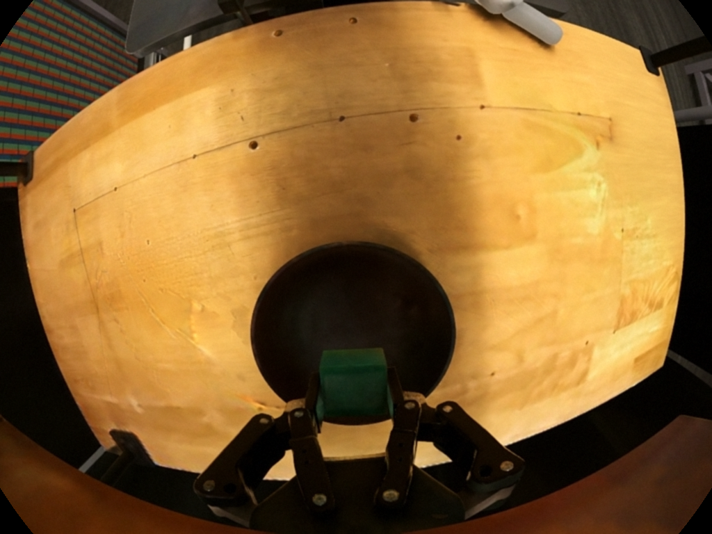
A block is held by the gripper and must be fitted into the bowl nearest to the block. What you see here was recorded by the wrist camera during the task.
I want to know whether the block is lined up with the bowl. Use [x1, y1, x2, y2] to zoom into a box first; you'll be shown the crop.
[160, 154, 540, 534]
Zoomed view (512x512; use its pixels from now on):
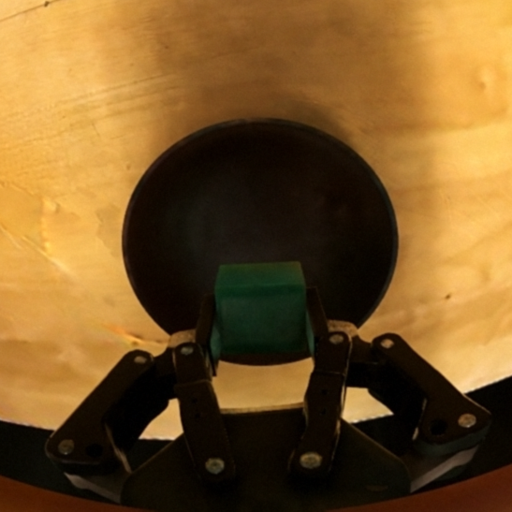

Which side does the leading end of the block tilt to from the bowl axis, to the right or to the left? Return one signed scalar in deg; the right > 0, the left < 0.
-1

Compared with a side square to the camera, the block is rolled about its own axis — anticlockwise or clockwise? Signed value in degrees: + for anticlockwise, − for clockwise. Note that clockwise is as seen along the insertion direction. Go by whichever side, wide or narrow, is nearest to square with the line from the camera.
2

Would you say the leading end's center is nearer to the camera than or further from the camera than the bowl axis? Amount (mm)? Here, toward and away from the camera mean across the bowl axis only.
0.8 mm further

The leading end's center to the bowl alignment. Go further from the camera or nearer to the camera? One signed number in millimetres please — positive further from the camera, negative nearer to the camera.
-0.8

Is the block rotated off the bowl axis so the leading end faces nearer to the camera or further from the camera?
Further

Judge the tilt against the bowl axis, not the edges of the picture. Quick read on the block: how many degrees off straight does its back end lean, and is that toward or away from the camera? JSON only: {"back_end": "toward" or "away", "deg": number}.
{"back_end": "toward", "deg": 6}

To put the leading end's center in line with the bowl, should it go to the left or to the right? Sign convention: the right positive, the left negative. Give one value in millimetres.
-0.8
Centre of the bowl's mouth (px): [260, 261]
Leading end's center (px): [261, 295]
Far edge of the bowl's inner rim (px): [259, 363]
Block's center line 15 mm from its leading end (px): [261, 309]
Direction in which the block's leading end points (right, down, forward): [-0.02, -0.10, 1.00]
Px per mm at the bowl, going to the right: 1.7
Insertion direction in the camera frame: [-0.01, -0.21, 0.98]
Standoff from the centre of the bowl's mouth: 35.5 mm
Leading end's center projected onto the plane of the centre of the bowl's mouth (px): [261, 263]
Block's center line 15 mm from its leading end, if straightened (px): [261, 312]
